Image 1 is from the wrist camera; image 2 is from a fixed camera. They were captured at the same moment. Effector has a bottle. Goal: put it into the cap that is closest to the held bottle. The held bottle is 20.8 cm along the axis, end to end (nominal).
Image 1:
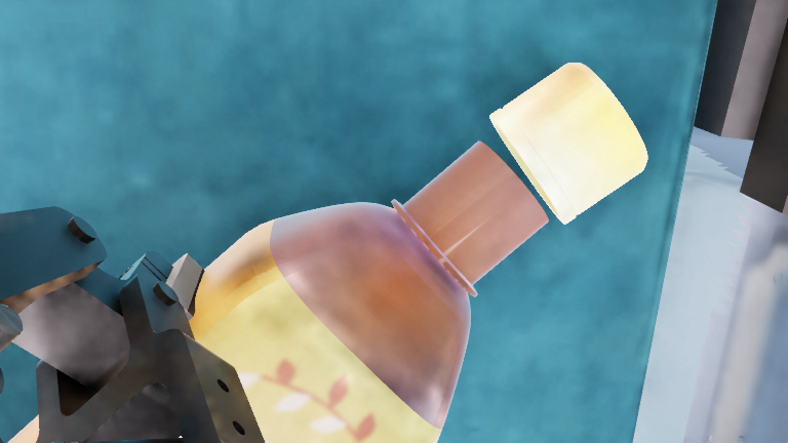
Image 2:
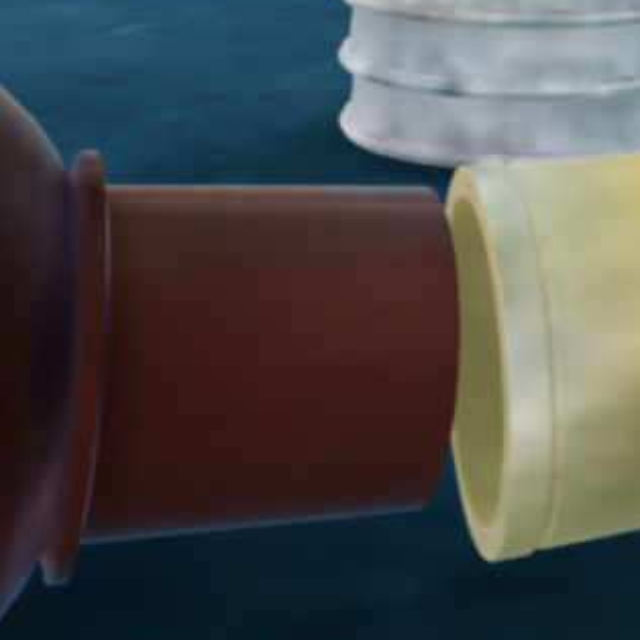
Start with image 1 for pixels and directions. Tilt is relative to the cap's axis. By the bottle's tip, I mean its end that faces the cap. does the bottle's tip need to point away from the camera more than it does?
no

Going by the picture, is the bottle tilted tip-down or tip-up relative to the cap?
tip-up

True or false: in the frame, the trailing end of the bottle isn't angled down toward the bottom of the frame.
False

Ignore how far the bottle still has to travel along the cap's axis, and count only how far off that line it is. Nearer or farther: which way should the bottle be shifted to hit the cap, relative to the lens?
Farther

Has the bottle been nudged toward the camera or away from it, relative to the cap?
Toward it
